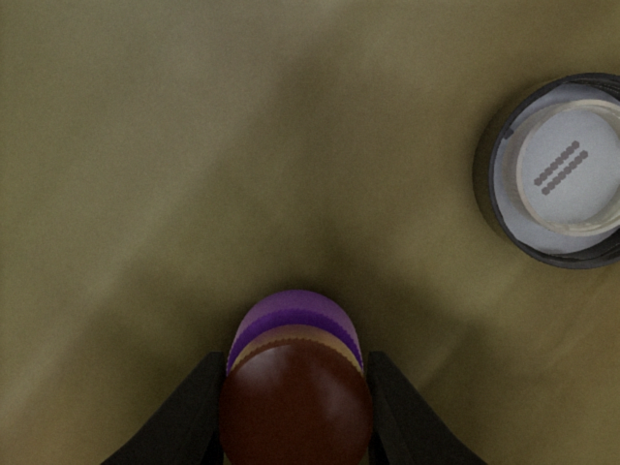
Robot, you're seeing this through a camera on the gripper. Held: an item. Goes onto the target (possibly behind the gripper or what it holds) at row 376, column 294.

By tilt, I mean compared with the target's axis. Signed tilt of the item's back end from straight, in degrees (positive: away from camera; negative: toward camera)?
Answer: -10.1°

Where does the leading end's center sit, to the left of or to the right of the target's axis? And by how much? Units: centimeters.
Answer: Right, 0.06 cm

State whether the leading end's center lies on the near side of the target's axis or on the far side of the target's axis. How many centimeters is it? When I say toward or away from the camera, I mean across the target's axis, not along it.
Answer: Far side, 0.04 cm

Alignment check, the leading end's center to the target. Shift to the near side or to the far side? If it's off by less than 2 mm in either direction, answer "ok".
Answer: ok

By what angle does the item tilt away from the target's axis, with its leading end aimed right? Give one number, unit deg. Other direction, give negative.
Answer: -0.1

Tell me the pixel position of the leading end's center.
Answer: (296,392)

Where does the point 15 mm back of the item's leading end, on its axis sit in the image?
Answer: (295,415)

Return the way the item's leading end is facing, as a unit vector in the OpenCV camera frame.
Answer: [-0.01, 0.01, 1.00]

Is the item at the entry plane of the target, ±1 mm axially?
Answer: No

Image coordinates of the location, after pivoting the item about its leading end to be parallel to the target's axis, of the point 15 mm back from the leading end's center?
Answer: (294,429)

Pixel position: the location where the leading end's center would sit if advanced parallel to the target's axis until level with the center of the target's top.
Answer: (297,378)

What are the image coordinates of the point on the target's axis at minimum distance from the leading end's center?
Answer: (293,391)

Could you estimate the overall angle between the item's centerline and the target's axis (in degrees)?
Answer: 10.1°
